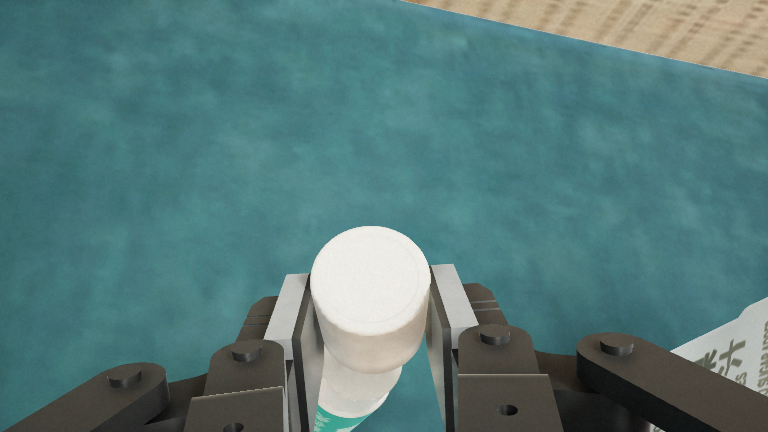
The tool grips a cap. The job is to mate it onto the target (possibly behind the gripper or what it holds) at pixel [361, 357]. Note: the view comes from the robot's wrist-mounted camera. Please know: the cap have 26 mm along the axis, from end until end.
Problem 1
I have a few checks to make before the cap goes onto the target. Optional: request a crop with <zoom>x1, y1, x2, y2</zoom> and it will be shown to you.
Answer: <zoom>250, 242, 440, 432</zoom>
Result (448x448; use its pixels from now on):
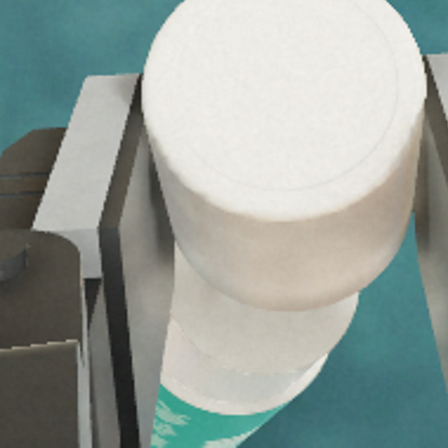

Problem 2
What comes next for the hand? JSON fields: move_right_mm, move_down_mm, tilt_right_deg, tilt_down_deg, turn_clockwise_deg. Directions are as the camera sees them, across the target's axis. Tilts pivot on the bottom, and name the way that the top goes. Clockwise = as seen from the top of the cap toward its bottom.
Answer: {"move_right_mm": 0.0, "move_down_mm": 4.8, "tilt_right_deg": 15, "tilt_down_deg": 2, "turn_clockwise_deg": 0}

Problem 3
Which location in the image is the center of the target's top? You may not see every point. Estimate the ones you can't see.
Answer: [261, 271]

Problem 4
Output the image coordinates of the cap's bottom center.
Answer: [289, 191]

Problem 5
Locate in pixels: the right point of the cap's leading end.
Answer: [413, 190]

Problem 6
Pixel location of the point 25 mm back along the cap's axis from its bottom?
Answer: [284, 87]

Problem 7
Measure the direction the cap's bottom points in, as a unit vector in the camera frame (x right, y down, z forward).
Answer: [0.01, 0.51, 0.86]

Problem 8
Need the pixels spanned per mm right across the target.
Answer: 9.1

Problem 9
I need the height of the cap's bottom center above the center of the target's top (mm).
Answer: 12 mm

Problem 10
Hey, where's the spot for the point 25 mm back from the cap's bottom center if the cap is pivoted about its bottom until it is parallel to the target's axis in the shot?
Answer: [356, 101]

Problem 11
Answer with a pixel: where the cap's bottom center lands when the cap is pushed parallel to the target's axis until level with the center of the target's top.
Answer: [262, 228]
